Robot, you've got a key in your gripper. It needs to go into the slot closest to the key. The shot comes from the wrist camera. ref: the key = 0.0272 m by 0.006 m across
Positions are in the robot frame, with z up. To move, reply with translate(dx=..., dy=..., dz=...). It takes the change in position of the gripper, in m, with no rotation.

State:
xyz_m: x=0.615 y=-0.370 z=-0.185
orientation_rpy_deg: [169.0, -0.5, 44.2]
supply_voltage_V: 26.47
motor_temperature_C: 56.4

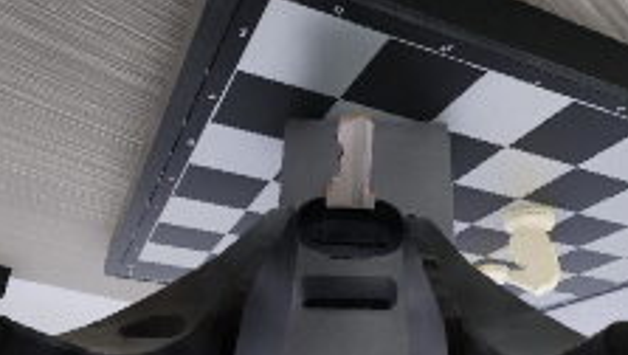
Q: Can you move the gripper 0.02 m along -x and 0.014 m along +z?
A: translate(dx=-0.020, dy=0.000, dz=0.014)
